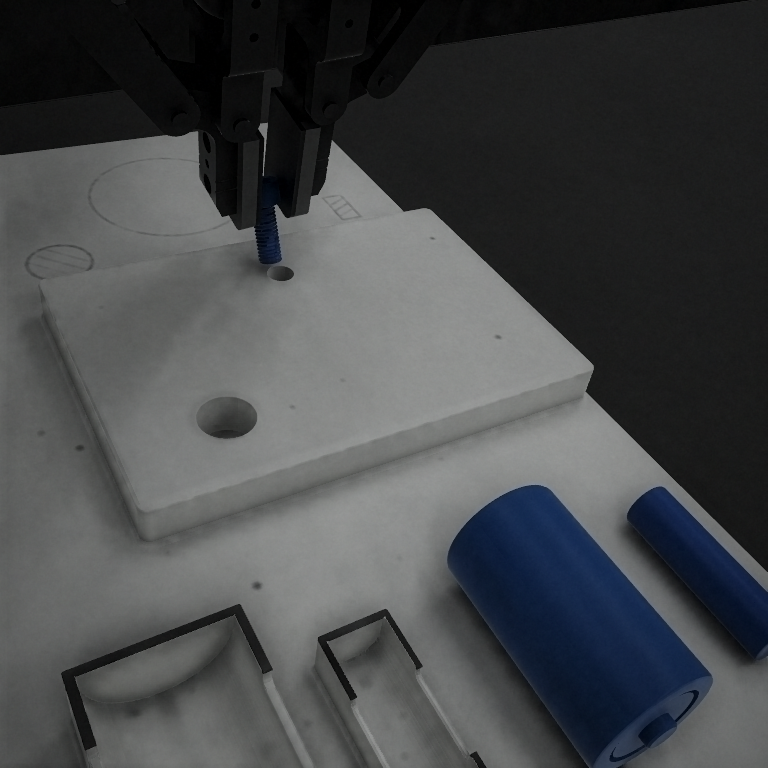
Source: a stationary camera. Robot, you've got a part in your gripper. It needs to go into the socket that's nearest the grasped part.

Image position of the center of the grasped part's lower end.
(270, 260)
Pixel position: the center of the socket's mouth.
(280, 273)
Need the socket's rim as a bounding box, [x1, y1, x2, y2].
[267, 265, 293, 280]
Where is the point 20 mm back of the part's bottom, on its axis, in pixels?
(262, 203)
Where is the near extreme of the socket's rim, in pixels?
(280, 280)
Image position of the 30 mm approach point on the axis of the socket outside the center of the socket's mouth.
(284, 196)
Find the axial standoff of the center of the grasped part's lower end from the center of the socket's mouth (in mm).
3.5 mm
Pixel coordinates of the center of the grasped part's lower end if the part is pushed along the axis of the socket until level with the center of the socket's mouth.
(270, 268)
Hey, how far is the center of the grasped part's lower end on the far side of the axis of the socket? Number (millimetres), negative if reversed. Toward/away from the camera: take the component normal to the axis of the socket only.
2.0
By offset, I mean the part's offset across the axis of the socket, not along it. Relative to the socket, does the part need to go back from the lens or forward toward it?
Forward toward the lens, 2.0 mm.
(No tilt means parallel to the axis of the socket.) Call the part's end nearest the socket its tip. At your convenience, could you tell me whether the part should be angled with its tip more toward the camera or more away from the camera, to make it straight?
Away
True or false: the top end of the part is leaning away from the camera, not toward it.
True
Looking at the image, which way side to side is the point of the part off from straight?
Right
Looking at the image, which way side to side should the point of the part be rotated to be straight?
Left
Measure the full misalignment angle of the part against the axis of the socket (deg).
18.6°
